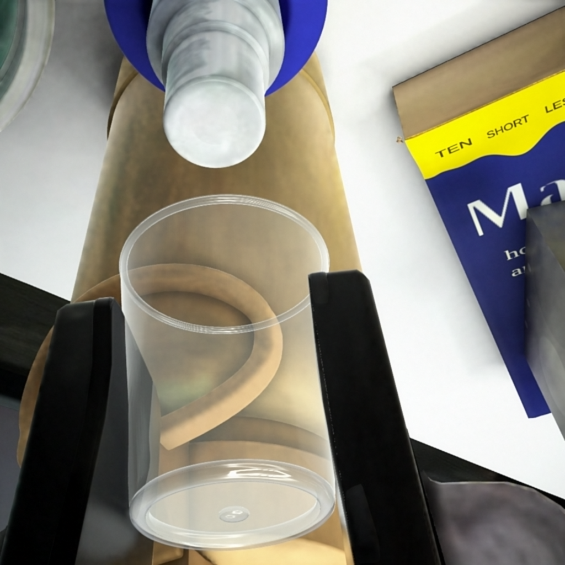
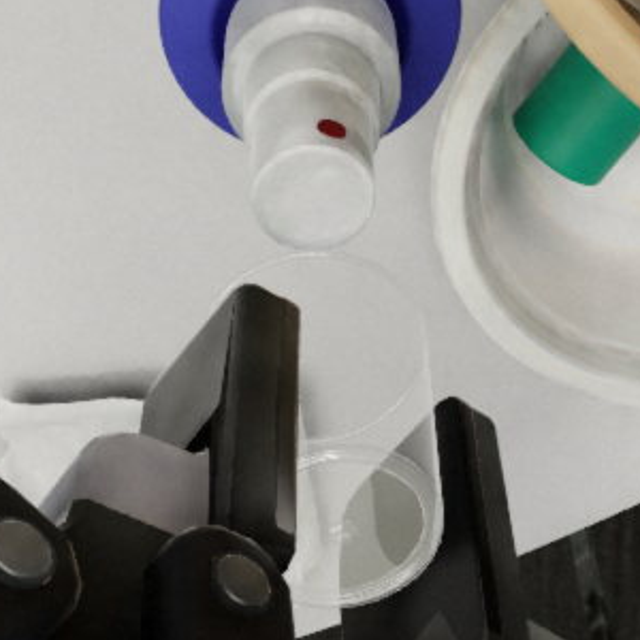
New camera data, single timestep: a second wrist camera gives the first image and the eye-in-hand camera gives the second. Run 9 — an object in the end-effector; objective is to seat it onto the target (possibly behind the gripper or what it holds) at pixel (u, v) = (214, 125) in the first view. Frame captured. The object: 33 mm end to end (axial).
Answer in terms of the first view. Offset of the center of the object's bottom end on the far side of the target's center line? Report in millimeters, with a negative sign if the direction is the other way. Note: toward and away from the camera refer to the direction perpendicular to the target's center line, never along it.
1
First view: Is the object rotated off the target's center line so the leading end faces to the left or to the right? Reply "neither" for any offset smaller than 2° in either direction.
neither
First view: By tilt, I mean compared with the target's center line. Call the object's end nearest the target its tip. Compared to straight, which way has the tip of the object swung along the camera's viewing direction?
Toward the camera
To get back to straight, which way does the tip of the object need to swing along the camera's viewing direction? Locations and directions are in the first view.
Away from the camera
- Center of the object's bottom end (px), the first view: (225, 269)
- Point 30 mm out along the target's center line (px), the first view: (212, 239)
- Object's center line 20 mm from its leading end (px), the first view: (230, 402)
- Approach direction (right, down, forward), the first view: [-0.06, -0.69, 0.72]
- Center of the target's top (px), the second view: (313, 201)
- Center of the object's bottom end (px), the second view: (312, 349)
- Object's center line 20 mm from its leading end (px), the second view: (327, 452)
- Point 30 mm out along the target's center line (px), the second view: (315, 337)
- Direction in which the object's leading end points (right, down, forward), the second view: [-0.10, -0.58, 0.81]
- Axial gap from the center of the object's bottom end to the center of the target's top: 35 mm
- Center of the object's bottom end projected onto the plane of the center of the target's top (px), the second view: (309, 188)
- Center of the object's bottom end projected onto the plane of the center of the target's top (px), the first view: (225, 131)
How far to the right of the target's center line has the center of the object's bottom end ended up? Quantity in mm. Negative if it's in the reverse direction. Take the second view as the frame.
0
